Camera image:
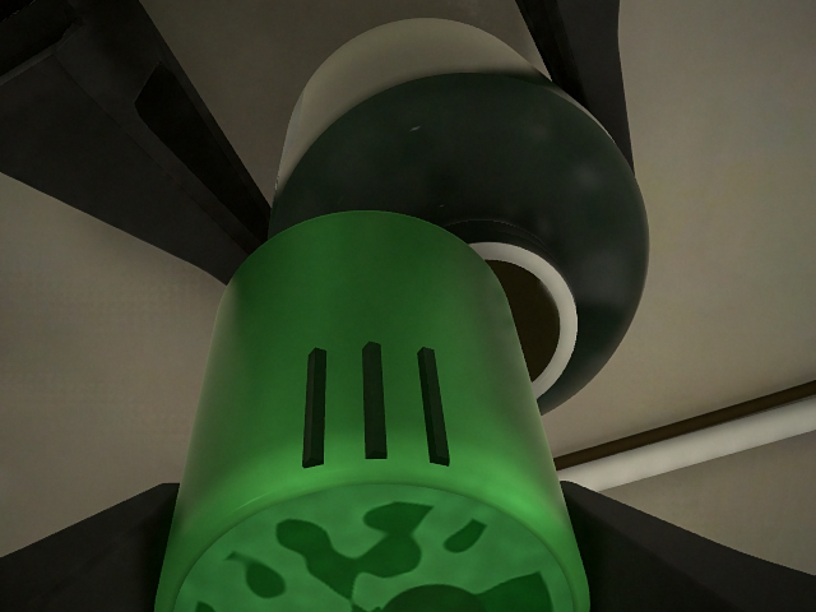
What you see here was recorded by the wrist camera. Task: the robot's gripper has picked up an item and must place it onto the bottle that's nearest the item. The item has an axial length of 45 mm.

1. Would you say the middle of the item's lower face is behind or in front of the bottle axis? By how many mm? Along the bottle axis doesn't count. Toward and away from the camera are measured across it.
5.7 mm in front
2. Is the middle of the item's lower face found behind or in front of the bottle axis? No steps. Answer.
In front
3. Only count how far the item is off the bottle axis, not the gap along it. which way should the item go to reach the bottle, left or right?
right
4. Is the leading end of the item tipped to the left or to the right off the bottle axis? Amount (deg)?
2° right
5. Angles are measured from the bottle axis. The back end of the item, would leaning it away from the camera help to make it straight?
No
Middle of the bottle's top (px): (484,335)
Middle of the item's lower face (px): (364,343)
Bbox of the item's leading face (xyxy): [214, 209, 512, 459]
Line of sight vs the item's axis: 33°
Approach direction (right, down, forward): [-0.07, -0.38, 0.92]
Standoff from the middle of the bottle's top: 7.3 mm
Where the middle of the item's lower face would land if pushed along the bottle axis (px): (363,320)
